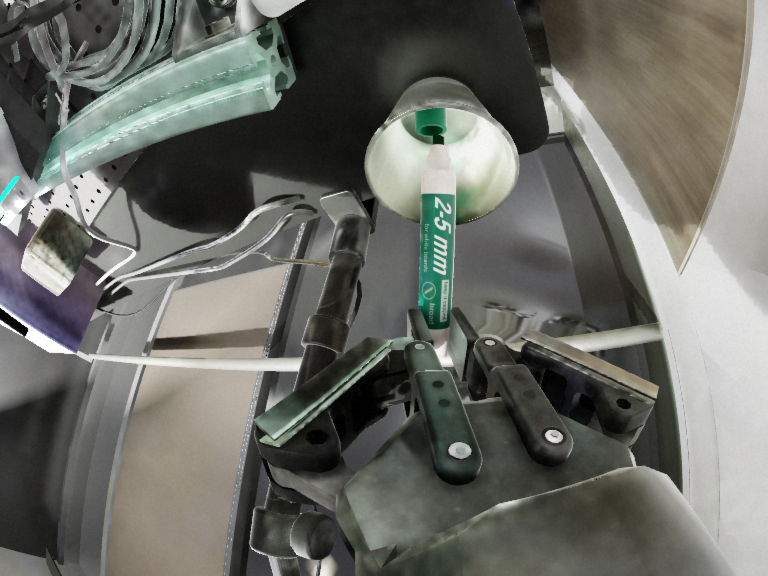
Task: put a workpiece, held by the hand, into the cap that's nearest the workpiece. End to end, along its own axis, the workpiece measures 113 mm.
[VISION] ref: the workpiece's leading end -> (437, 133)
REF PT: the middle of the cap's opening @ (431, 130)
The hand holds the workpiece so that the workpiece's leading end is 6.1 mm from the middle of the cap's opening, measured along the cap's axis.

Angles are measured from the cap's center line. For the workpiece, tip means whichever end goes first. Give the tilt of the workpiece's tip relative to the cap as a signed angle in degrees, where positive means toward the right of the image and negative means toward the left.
+3.7°

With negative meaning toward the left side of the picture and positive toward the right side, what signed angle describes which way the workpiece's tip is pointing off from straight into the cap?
+3.7°

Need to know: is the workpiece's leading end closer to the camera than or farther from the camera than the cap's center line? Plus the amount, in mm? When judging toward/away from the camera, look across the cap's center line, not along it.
9.5 mm closer

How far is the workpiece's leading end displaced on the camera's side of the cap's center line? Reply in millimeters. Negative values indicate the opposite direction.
9.5

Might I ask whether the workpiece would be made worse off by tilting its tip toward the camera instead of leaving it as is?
Yes

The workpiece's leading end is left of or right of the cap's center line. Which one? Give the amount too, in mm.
2.9 mm right

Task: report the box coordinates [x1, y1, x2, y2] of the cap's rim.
[419, 125, 443, 135]

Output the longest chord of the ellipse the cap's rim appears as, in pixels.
24

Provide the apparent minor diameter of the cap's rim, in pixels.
10

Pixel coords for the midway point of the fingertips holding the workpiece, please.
(432, 324)

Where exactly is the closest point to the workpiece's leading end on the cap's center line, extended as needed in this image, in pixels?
(432, 141)

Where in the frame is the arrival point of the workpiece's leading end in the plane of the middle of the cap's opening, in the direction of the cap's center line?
(436, 122)

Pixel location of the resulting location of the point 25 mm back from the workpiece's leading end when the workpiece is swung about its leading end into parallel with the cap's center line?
(440, 181)
